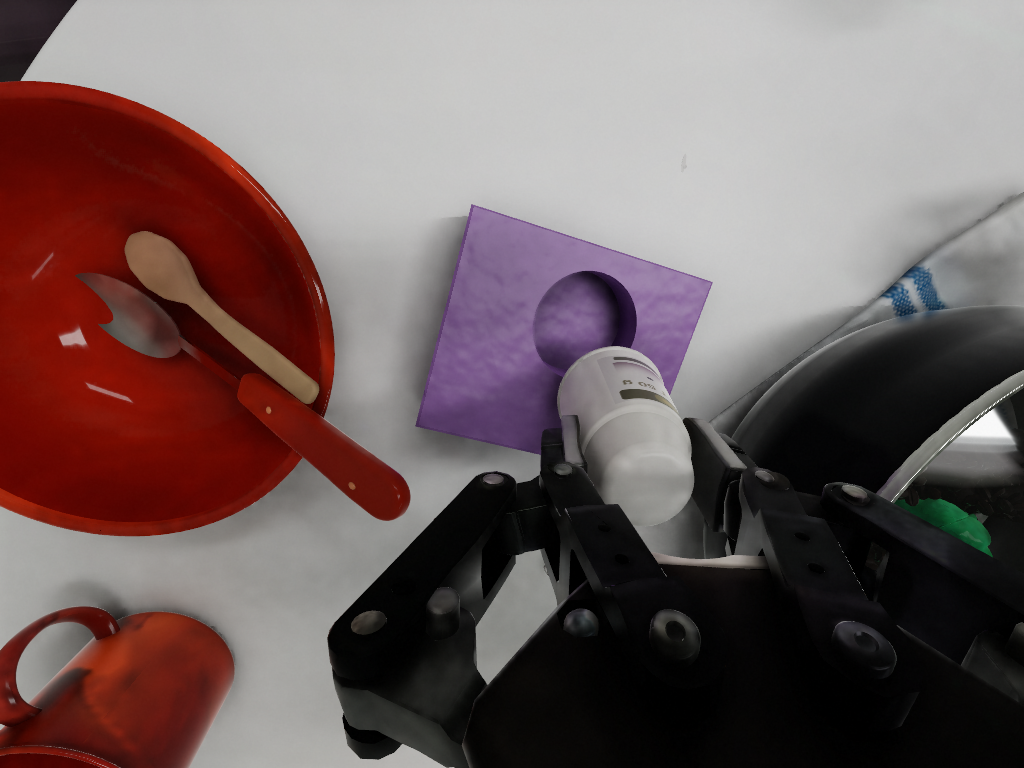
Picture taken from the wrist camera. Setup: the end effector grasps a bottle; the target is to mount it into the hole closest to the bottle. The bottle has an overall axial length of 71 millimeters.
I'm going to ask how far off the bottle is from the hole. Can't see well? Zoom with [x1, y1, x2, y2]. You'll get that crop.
[440, 200, 800, 560]
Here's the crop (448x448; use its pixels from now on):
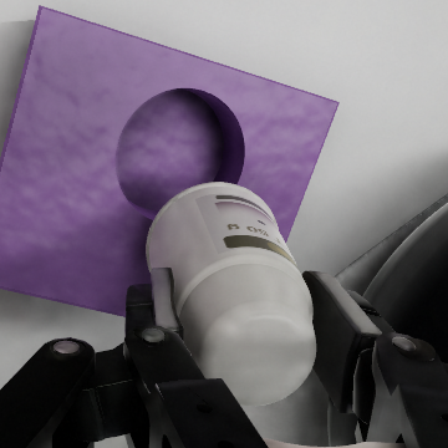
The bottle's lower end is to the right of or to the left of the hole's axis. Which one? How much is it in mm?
8.4 mm right
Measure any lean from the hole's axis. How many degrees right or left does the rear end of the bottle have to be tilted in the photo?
10° right.
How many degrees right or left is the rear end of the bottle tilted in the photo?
10° left.
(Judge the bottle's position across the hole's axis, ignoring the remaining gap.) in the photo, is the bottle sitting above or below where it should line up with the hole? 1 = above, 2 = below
2
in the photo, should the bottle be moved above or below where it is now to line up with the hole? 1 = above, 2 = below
1
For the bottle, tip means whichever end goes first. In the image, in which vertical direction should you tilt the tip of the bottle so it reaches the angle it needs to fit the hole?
Down
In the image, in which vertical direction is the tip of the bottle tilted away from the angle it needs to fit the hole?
Up
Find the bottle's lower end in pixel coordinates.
[211, 246]
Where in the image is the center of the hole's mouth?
[180, 158]
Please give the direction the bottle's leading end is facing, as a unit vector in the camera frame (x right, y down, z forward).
[0.06, -0.35, 0.94]
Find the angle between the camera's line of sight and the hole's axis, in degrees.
18
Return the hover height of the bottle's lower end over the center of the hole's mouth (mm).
13.2
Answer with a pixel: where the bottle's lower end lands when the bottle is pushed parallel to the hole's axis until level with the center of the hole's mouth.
[199, 235]
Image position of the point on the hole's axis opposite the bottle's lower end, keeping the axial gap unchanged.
[191, 163]
